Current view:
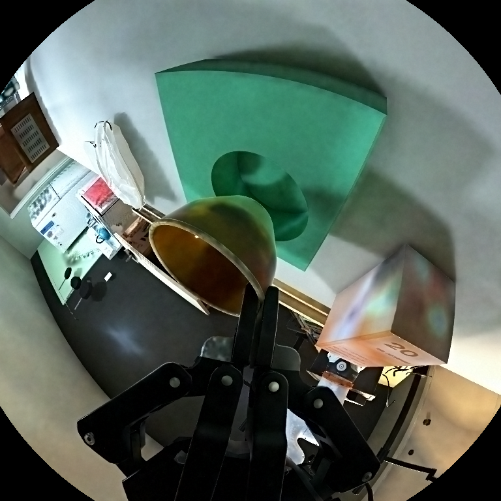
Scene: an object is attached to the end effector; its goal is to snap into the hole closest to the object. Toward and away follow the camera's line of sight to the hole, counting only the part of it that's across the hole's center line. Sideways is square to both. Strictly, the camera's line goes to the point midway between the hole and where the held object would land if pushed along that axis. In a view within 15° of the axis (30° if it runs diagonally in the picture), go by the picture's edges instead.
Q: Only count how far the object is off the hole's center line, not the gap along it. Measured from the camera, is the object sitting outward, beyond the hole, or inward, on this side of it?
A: Outward
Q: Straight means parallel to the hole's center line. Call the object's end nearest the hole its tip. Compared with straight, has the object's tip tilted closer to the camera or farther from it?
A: Farther from the camera.
